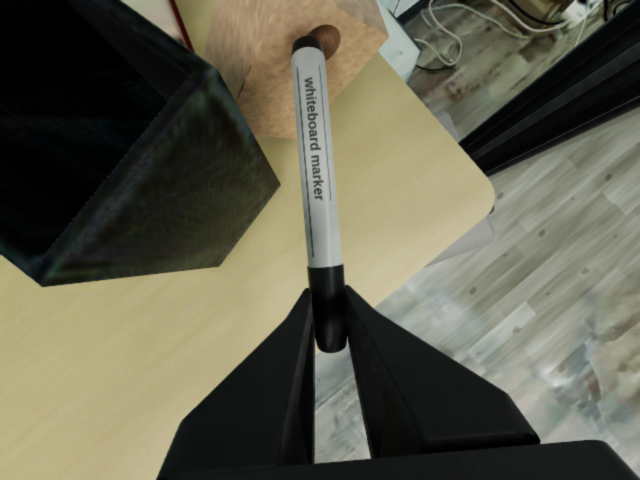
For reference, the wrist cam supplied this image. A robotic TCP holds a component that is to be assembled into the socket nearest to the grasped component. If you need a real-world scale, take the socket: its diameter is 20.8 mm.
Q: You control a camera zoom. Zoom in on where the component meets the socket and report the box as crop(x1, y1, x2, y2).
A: crop(190, 0, 440, 250)
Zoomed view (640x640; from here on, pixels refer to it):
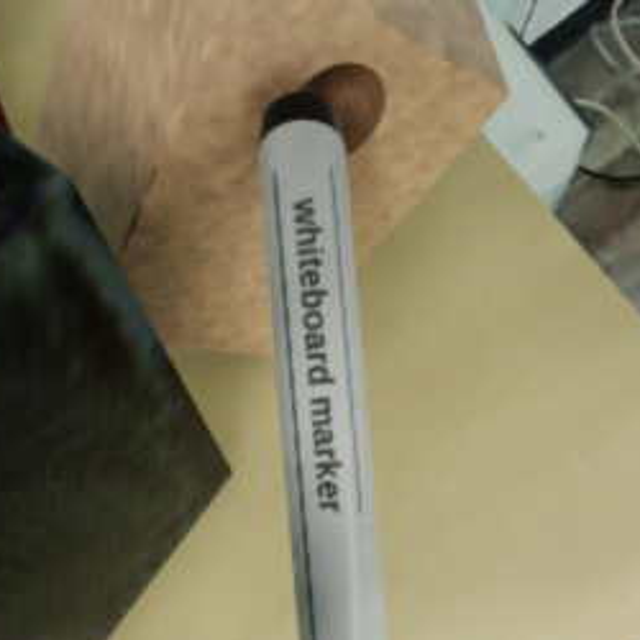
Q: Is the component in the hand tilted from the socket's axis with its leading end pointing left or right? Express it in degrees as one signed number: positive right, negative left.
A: 13
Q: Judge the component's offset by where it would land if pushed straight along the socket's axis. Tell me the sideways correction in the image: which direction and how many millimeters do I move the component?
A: Right, 6.6 mm
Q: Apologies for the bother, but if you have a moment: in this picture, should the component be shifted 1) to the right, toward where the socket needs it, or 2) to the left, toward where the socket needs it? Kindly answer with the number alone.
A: 1
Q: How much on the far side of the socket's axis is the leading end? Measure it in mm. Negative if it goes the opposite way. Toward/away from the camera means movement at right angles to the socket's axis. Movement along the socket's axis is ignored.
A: -8.1
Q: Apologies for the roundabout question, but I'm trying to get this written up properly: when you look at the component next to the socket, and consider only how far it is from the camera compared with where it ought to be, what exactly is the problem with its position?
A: It's too close to the camera
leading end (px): (299, 121)
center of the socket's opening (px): (335, 117)
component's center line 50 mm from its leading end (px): (321, 389)
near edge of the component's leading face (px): (286, 87)
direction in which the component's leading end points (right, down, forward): [-0.08, -1.00, 0.00]
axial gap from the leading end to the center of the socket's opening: 4.3 mm
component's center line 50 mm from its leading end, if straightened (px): (382, 369)
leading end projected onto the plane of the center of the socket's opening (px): (292, 100)
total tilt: 13 degrees
